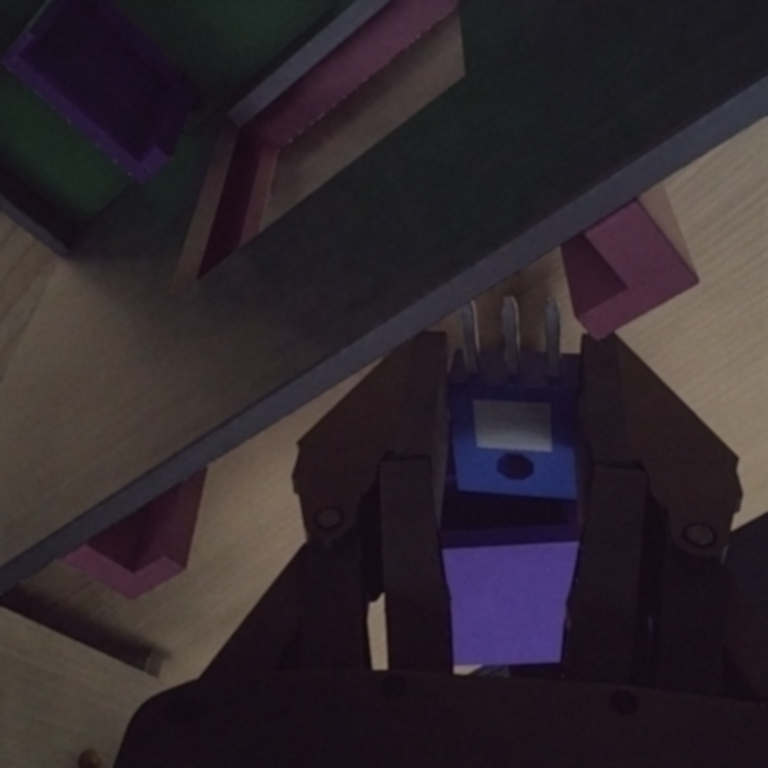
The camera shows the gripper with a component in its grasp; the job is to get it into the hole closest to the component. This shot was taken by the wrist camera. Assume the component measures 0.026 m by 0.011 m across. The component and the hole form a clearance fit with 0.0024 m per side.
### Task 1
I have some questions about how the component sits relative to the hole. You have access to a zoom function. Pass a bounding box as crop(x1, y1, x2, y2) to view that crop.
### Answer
crop(260, 190, 690, 620)
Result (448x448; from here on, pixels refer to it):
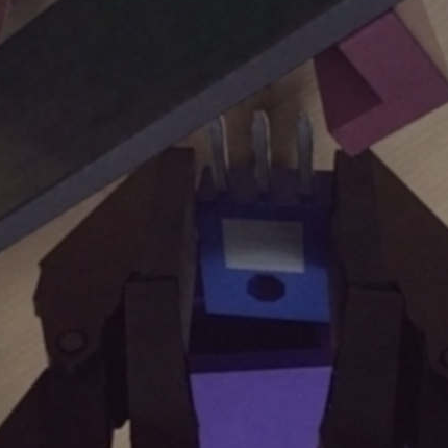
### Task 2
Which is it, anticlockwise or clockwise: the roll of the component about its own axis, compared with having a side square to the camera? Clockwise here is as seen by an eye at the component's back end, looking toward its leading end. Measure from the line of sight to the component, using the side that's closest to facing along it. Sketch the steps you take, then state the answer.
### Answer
Across its leading end, its midline runs from [210, 294] to [332, 303]
Square to the camera, that would run from [209, 301] to [332, 296]
So it's rolled about 9° clockwise
Answer: clockwise
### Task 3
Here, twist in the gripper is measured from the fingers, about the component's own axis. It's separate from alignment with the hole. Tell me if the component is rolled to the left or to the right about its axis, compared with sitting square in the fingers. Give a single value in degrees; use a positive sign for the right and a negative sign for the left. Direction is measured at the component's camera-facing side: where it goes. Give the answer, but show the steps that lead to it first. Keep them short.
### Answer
Across its leading end, its midline runs from [210, 294] to [332, 303]
Square in the fingers, that would run from [209, 299] to [332, 298]
So it's rolled about 6° to the left
Answer: -6
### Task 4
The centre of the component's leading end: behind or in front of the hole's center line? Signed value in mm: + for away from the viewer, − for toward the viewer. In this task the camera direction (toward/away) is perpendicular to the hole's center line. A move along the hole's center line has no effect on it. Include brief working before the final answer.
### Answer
Leading end at [270, 298], hole at [244, 322]
Gap along the axis ≈ 1.0 mm
Pushed straight in, it lands at [270, 301]
Its miss has a component of 19.6 px away from the viewer
Scale that way ≈ 3.61 px/mm
Offset = 19.6 / 3.61 = 5.4 mm
Answer: 5.4
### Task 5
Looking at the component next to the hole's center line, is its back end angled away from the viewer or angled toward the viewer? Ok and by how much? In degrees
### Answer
away, 2°
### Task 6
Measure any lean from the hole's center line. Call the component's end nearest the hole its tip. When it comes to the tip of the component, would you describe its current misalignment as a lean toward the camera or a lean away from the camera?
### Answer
Toward
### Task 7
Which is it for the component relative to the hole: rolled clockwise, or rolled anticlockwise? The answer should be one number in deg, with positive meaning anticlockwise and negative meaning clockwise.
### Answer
-11
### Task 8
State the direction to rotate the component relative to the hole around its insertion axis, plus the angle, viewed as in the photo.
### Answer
counterclockwise, 11°
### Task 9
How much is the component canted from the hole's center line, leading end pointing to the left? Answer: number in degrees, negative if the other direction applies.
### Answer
-1
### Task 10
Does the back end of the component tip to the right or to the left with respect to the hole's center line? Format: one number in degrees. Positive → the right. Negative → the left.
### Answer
-1
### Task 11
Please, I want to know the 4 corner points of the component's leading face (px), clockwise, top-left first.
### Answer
[214, 276], [334, 284], [330, 323], [206, 313]
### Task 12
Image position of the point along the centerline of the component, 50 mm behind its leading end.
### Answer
[260, 108]
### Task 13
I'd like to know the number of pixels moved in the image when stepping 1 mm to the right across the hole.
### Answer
4.8
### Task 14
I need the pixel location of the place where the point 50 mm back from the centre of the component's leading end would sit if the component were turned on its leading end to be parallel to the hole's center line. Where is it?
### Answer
[263, 113]
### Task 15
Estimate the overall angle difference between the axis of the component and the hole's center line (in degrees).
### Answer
2°
